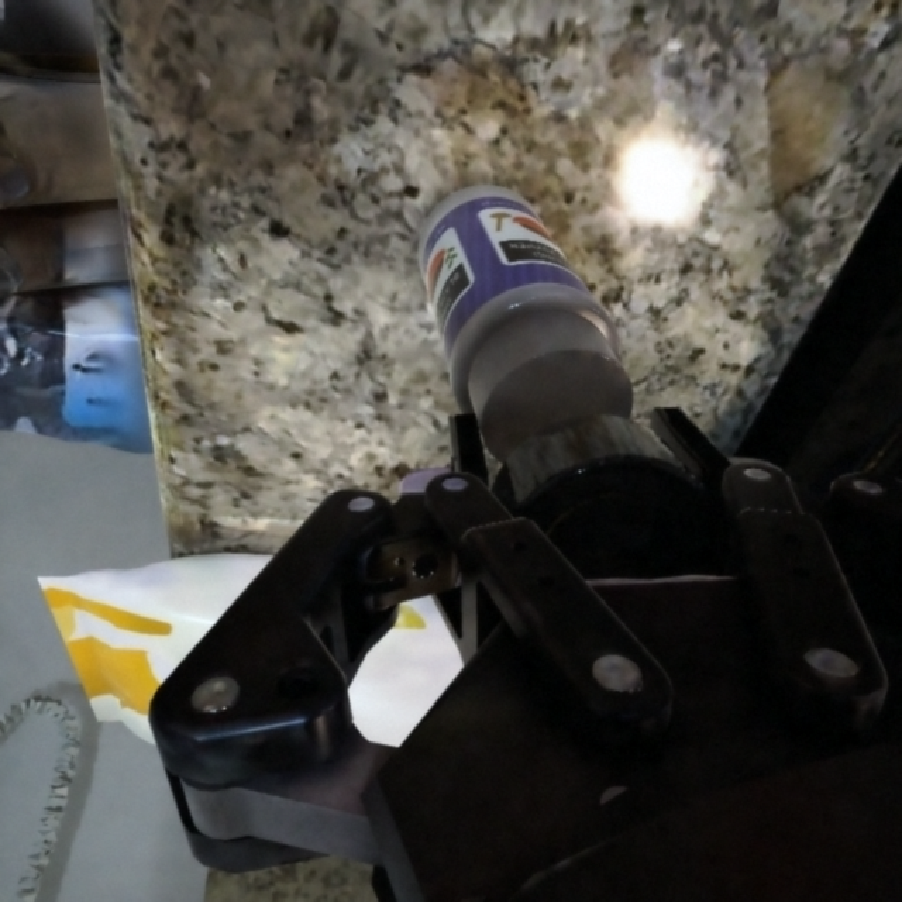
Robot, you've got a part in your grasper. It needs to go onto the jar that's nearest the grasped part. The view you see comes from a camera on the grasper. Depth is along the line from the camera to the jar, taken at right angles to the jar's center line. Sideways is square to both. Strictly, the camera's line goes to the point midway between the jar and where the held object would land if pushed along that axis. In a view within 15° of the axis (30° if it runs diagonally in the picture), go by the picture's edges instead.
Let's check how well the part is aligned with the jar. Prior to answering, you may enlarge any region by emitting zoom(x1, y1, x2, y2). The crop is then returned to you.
zoom(450, 260, 840, 650)
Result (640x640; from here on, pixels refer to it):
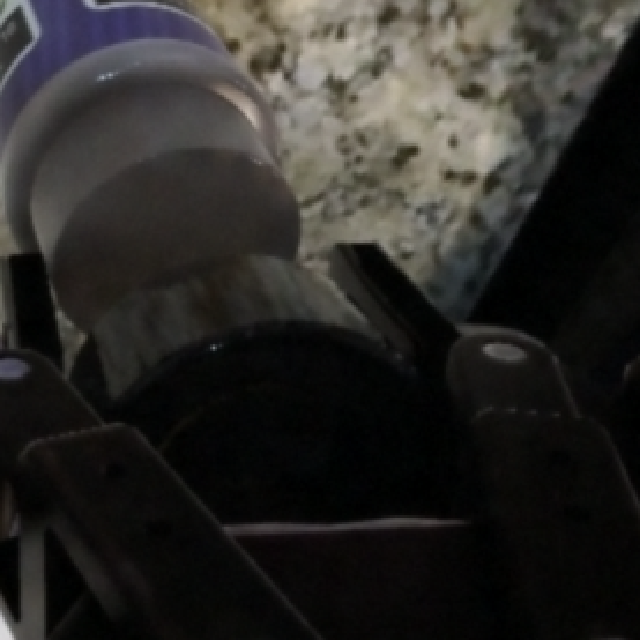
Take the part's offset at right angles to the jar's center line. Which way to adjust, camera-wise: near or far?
Near.
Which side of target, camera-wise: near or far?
Far.
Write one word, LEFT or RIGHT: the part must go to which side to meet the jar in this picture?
RIGHT
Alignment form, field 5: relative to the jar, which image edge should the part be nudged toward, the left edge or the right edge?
Right edge
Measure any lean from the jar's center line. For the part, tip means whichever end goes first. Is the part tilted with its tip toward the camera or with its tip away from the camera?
It's tilted 17° with its tip away from the camera.
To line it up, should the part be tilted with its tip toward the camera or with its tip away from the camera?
Tilt it 17° with its tip toward the camera.
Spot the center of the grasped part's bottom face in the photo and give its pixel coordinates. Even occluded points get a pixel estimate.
x=224, y=405
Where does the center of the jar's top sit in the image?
x=177, y=258
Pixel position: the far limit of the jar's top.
x=214, y=341
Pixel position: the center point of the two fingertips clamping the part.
x=180, y=299
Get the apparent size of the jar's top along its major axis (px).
259
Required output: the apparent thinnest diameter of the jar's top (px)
193
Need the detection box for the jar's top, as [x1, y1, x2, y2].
[51, 146, 303, 354]
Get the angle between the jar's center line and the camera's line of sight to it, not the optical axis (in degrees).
41
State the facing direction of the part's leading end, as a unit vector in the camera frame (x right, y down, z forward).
[-0.05, -0.41, 0.91]
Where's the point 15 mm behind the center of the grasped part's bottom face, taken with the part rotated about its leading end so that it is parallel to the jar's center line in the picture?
x=260, y=488
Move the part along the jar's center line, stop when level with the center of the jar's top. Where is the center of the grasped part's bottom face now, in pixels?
x=176, y=295
